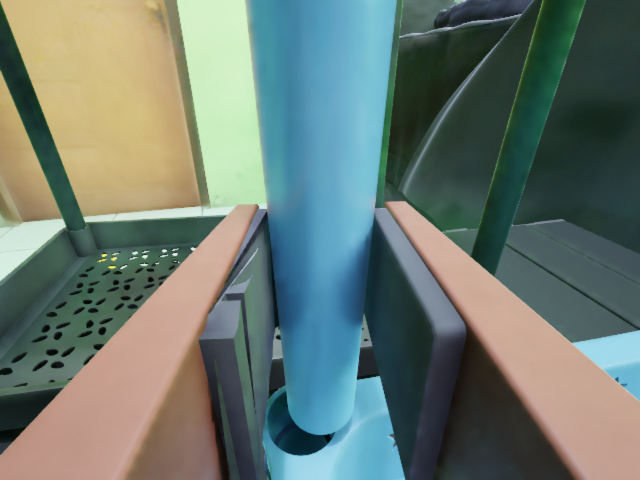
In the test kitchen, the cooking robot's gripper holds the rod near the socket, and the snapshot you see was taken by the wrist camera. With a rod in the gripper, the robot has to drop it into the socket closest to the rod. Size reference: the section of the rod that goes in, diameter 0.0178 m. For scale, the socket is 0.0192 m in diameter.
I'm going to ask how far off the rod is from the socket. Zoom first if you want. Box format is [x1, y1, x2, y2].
[200, 160, 520, 480]
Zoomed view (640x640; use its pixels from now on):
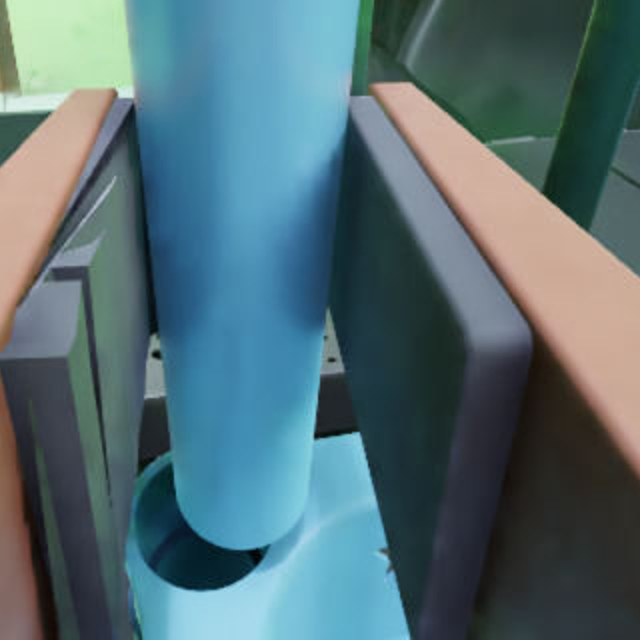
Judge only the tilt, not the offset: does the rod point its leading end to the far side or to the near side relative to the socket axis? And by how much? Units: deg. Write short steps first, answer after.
If it were straight, the rod would be seen about 34° from end-on
It's seen about 34° from end-on
Its upper end leans 34 - 34 = 0°
=> 0°
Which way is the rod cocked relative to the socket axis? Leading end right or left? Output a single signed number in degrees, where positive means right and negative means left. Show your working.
Leading end at (241, 488)
50 mm back along its center line: (241, 162)
If it were straight, that would be at (250, 163)
The difference has a component of 8.6 px left
At about 10.35 px/mm, that's 8.6 / 10.35 = 0.8 mm
Its upper end leans asin(0.8 / 50) = 1° that way, so its leading end points right
=> 1
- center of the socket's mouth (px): (204, 514)
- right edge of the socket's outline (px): (274, 513)
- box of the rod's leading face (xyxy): [176, 432, 306, 555]
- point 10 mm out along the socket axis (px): (203, 468)
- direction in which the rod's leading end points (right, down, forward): [0.00, 0.88, 0.48]
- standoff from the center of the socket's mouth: 5.7 mm
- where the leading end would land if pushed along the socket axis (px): (240, 513)
